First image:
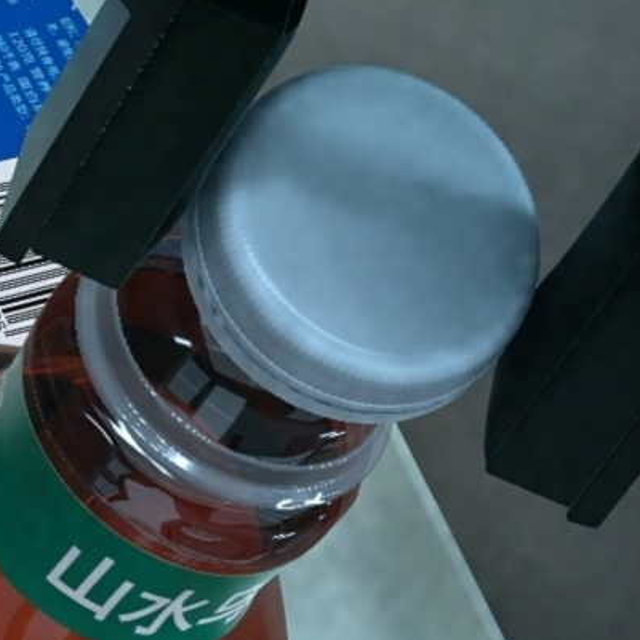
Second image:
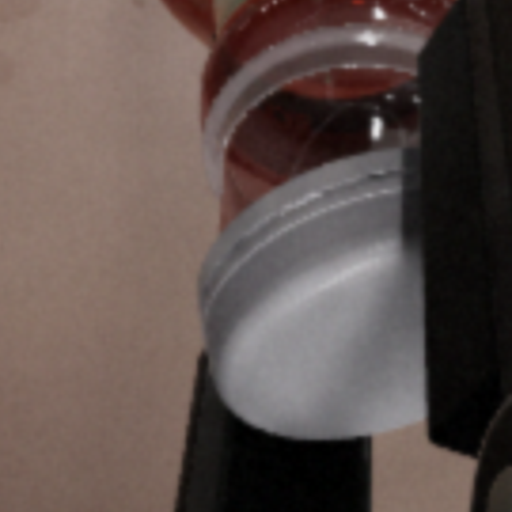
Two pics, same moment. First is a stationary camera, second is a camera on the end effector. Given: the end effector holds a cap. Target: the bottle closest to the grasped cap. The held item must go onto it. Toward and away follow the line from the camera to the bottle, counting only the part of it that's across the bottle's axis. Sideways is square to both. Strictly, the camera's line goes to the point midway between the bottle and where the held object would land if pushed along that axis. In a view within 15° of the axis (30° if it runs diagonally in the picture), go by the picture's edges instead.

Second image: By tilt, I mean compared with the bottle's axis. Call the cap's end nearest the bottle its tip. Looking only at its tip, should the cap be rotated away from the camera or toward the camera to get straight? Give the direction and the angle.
Away from the camera, 10°
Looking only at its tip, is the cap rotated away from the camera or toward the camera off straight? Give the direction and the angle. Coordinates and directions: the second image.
Toward the camera, 10°
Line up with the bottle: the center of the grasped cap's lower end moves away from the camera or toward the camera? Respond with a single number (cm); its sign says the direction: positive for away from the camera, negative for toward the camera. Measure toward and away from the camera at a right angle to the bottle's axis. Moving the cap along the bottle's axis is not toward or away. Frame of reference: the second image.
0.33
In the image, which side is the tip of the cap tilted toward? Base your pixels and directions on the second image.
Left
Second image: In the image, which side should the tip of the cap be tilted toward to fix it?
Right
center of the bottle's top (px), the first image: [293, 287]
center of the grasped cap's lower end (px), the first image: [347, 258]
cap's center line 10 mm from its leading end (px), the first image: [379, 224]
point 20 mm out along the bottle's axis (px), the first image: [375, 190]
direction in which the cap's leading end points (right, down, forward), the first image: [-0.33, 0.37, 0.87]
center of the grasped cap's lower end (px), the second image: [366, 257]
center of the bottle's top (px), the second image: [360, 232]
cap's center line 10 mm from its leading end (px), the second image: [388, 336]
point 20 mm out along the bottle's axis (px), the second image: [370, 374]
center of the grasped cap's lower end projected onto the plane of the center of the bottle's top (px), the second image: [363, 212]
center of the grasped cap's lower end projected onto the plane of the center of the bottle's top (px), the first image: [319, 291]
